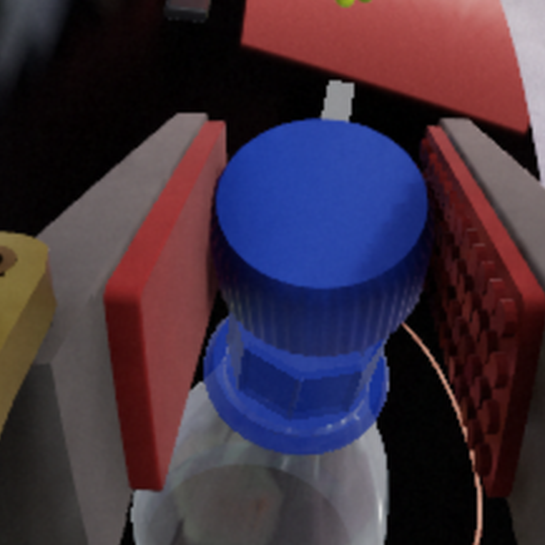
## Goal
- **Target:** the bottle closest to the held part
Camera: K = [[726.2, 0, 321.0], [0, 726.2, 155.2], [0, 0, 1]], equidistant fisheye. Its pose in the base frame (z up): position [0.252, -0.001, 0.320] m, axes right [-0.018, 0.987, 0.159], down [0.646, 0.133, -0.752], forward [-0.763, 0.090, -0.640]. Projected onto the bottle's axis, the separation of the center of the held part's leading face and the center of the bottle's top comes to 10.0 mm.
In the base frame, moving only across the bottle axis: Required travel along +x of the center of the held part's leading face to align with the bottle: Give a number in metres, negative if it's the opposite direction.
0.0018

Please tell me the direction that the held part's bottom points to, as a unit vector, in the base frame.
[-0.16, 0.14, -0.98]

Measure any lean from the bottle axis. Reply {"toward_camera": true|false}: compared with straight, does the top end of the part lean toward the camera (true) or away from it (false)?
{"toward_camera": true}

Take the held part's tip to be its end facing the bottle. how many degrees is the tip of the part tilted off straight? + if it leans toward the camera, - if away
-11°

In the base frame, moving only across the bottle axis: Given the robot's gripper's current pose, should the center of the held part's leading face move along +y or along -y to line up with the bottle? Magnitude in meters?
+y, 0.0002 m

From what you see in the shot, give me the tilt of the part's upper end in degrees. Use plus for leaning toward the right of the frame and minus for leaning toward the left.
-7°

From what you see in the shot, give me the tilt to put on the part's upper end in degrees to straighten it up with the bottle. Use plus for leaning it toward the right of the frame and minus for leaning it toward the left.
7°

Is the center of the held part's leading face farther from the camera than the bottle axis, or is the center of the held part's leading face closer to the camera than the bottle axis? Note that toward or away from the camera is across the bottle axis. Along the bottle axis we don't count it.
Farther

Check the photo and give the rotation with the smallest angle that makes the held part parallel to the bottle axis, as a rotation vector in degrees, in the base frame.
[-8, -9, 0]

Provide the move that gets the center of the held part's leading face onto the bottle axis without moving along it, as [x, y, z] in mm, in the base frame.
[1.8, 0.2, 0.0]

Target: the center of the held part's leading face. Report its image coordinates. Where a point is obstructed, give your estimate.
(320, 262)

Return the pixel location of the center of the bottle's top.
(311, 313)

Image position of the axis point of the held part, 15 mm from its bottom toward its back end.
(322, 200)

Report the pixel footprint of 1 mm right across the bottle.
6.5

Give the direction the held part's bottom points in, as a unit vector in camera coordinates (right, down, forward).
[-0.01, 0.65, 0.76]

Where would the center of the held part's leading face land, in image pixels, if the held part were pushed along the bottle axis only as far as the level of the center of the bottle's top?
(310, 304)

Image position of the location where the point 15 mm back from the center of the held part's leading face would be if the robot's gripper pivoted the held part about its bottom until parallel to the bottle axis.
(339, 188)
